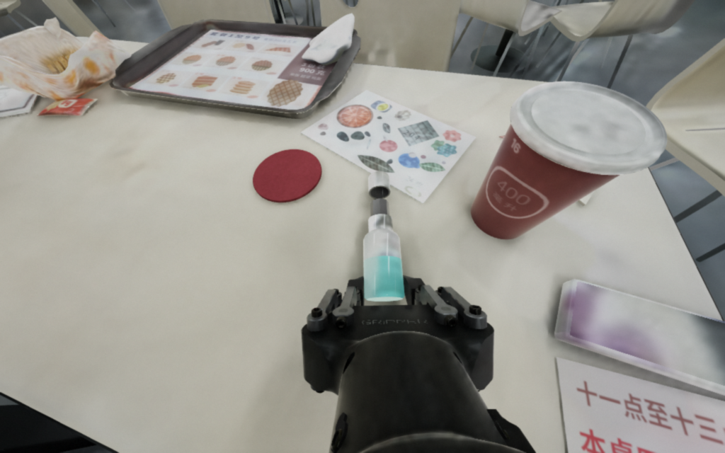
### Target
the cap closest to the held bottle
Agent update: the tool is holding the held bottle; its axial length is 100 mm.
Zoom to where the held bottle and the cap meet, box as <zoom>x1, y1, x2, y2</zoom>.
<zoom>320, 170, 430, 280</zoom>
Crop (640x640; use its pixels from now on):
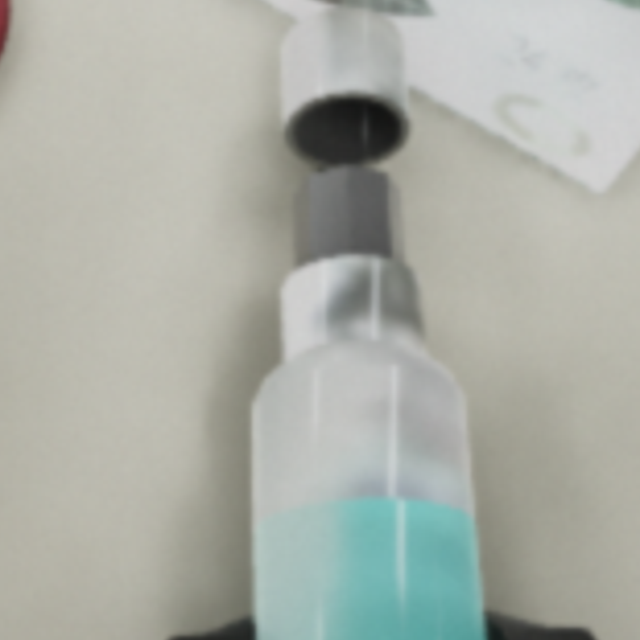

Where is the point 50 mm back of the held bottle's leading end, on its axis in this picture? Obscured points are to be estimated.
(359, 446)

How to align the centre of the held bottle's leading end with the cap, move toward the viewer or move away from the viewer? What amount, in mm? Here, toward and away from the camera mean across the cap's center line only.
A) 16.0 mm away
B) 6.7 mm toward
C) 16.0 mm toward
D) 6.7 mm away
D

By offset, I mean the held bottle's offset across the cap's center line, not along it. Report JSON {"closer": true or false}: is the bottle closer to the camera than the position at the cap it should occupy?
{"closer": true}

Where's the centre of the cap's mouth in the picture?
(347, 132)

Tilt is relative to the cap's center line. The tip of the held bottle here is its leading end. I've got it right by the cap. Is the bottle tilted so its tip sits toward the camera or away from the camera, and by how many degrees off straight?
Tip toward the camera, 5°

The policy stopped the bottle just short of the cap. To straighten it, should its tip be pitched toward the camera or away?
Its tip should be pitched away from the camera.

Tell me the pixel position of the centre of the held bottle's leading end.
(346, 193)

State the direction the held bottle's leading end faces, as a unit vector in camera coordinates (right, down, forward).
[-0.01, -0.91, 0.42]

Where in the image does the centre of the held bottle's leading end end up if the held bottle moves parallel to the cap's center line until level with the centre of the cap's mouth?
(342, 111)
